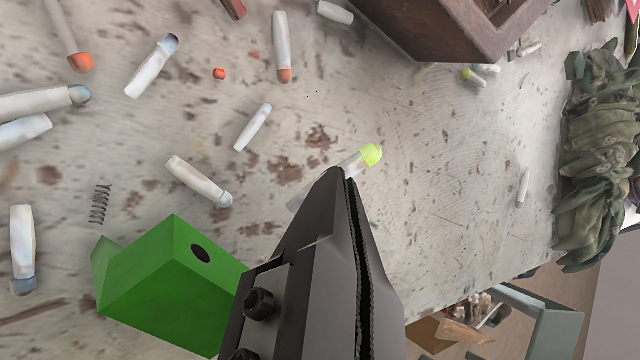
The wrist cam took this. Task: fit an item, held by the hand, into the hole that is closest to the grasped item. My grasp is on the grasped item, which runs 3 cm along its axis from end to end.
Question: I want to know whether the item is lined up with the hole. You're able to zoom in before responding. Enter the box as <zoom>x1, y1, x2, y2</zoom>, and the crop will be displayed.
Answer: <zoom>140, 100, 400, 360</zoom>
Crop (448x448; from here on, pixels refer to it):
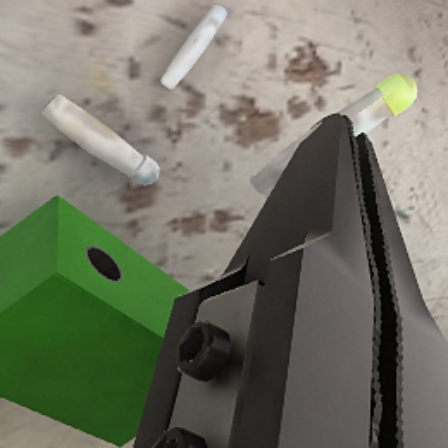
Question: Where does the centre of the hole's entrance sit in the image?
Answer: [104, 264]
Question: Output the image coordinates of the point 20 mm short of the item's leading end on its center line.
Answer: [359, 117]
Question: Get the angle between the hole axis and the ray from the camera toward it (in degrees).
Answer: 64
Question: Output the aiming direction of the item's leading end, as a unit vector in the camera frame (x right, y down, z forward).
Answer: [-0.82, 0.57, 0.10]
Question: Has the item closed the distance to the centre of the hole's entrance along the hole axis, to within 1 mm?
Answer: No
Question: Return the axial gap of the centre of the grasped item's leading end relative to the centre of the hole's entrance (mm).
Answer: 27
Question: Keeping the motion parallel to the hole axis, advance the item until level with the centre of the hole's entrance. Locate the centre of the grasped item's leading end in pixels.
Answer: [126, 281]
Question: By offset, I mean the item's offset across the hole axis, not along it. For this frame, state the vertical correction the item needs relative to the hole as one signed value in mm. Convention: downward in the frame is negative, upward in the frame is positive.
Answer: +4 mm
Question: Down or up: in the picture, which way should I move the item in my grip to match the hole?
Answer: up
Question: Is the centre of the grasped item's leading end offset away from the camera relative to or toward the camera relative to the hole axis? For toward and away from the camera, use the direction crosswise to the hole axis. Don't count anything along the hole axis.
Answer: Away
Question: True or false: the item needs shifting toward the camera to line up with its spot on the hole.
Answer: True
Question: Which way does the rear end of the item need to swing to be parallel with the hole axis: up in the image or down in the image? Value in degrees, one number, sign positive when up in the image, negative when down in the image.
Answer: 1
